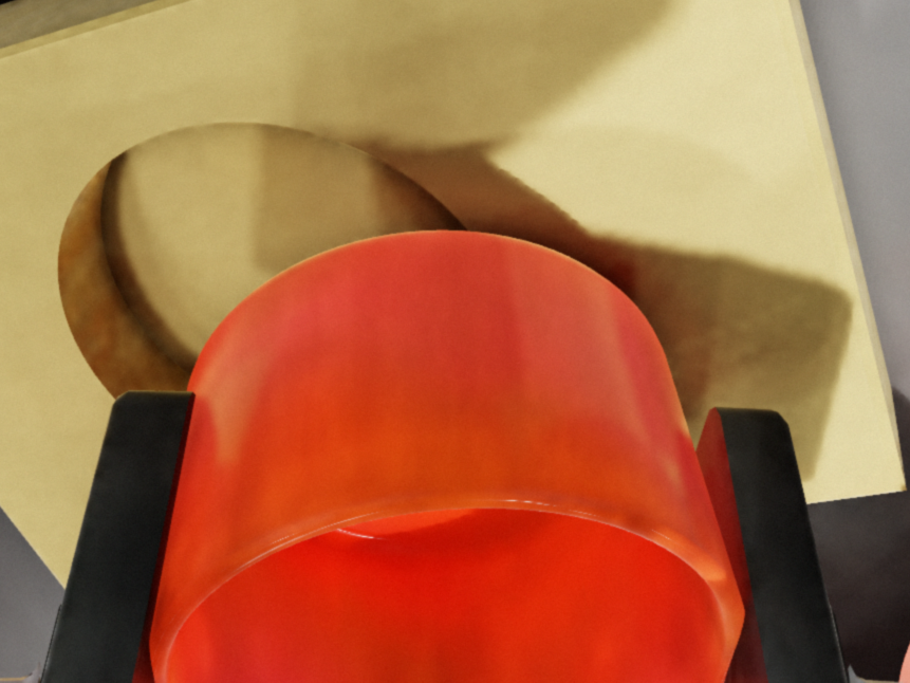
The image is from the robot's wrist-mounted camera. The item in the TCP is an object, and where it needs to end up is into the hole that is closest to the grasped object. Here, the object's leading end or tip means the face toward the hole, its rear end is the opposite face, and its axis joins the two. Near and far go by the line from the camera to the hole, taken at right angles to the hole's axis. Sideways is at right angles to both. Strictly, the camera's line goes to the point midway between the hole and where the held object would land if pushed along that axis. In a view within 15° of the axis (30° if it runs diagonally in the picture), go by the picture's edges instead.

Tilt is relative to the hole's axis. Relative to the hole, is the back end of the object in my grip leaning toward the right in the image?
Yes
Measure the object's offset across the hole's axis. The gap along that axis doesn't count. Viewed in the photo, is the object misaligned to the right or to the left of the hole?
Right
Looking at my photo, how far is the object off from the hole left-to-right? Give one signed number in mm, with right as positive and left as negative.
+18 mm
